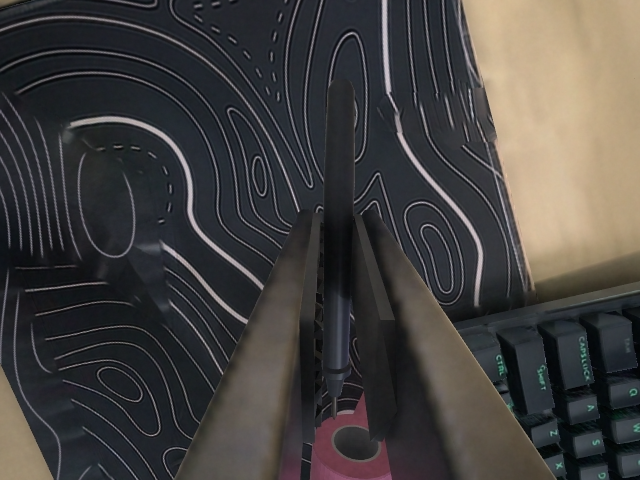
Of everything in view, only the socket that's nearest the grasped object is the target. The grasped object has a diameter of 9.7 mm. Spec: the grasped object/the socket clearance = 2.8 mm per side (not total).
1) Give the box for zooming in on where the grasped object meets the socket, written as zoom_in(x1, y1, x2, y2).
zoom_in(210, 220, 470, 480)
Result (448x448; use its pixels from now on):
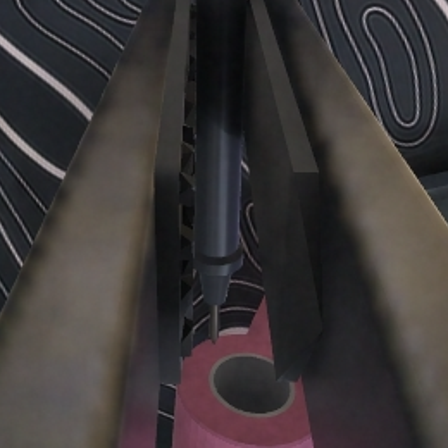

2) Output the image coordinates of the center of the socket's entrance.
(251, 382)

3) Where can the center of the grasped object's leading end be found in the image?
(213, 345)

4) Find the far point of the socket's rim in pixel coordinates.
(252, 356)

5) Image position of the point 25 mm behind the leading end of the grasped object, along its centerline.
(216, 223)

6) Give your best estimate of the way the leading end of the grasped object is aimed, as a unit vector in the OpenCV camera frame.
[-0.01, 0.98, 0.21]

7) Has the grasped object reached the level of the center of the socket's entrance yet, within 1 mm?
No

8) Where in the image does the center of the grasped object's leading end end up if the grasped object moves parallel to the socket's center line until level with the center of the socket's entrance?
(208, 410)

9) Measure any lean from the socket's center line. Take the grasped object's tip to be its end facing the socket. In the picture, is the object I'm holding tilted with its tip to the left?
No

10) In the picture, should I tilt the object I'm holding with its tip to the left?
Yes

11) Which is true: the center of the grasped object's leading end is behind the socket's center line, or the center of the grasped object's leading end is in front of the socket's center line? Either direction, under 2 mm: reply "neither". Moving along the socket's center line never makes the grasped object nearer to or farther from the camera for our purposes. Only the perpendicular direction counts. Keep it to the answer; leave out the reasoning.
In front

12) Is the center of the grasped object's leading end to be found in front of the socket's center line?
Yes

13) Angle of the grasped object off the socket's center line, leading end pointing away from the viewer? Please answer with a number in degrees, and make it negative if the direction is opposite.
6

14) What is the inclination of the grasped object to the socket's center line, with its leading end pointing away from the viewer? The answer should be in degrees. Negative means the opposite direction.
6
